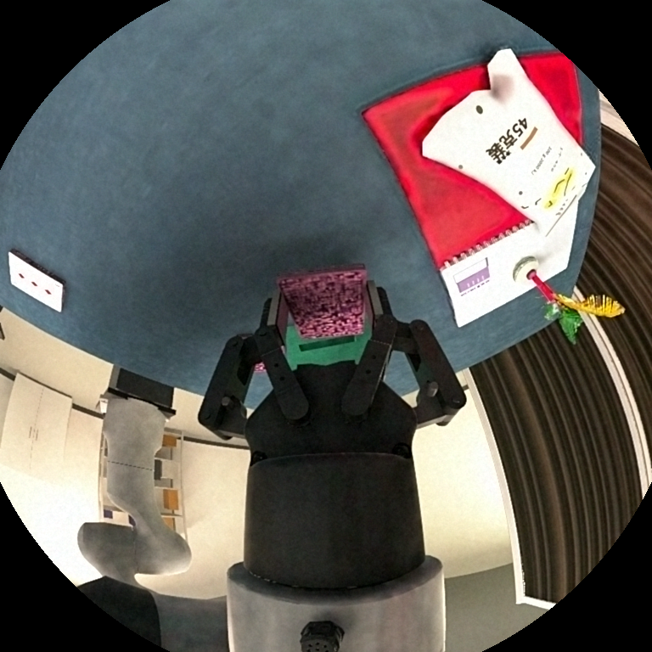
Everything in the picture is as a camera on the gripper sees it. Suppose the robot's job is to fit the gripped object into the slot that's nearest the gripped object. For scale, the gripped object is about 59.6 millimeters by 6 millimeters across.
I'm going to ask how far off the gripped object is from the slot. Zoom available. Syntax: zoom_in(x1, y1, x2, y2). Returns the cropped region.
zoom_in(230, 200, 430, 400)
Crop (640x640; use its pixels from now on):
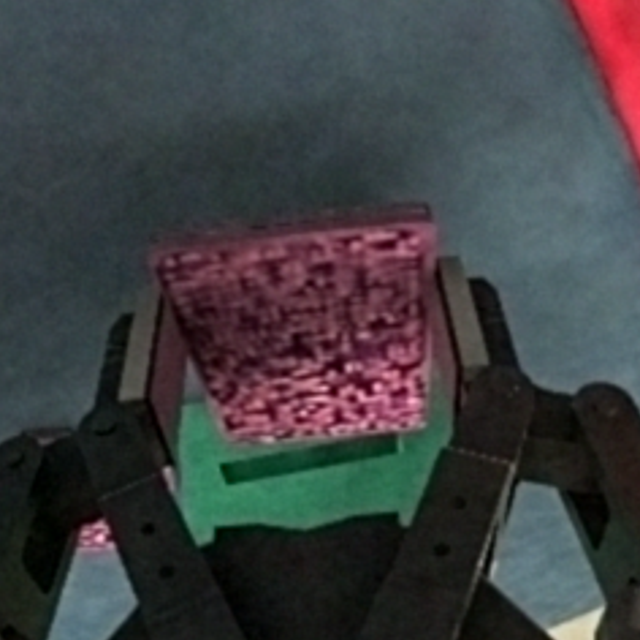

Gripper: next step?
Tilt the gripped object's tail end 5.9 deg away from the viewer, pivoting on its leading end. Roll it 6.3 deg anticlockwise, as seen from its tail end. Shift the gripped object 6.6 mm to the left and 10.2 mm away from the viewer. Then slide it straight in.

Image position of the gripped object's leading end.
[325, 428]

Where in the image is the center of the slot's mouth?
[309, 458]

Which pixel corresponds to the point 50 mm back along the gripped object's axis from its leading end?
[308, 334]

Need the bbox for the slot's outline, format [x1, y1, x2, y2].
[217, 429, 403, 487]

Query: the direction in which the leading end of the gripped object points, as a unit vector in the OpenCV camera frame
[0.10, 0.48, 0.87]

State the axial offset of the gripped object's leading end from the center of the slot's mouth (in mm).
31.9 mm

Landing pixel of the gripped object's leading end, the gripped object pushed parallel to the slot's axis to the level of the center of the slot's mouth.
[334, 480]

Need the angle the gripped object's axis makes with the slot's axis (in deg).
5.9 deg
